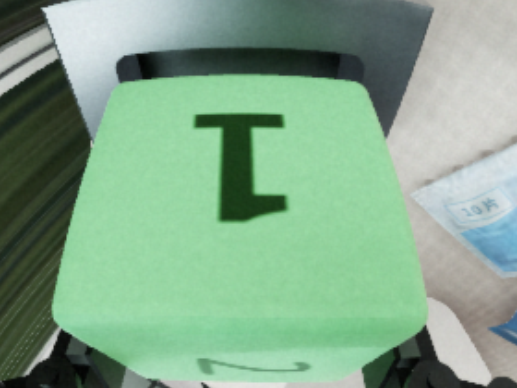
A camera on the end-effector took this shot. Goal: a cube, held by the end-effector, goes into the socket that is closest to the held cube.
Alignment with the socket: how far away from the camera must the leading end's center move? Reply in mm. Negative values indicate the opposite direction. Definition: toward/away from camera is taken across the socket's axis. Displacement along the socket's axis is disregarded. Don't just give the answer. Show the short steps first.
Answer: Leading end at (243, 156), socket at (243, 139)
Gap along the axis ≈ 5.1 mm
Pushed straight in, it lands at (242, 146)
Its miss has a component of 6.5 px further from the camera
Scale that way ≈ 2.07 px/mm
Offset = 6.5 / 2.07 = 3.1 mm
Answer: -3.1

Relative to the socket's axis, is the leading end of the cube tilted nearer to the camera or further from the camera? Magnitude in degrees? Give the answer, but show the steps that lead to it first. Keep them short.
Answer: If it were straight, the cube would be seen about 44° from end-on
It's seen about 47° from end-on
Its back end leans 47 - 44 = 3° further from the camera, so its leading end points nearer to the camera
Answer: Nearer, 3 degrees

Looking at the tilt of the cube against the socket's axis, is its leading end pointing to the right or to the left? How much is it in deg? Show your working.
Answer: Leading end at (243, 156)
50 mm back along its center line: (244, 291)
If it were straight, that would be at (247, 288)
The difference has a component of 3.5 px to the left
At about 3.66 px/mm, that's 3.5 / 3.66 = 1.0 mm
Its back end leans asin(1.0 / 50) = 1° that way, so its leading end points to the right
Answer: Right, 1 degree
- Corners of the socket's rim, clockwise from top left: (112, 56), (373, 57), (328, 205), (154, 205)
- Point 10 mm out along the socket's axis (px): (244, 159)
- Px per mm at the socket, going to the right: 2.9
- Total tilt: 3 degrees
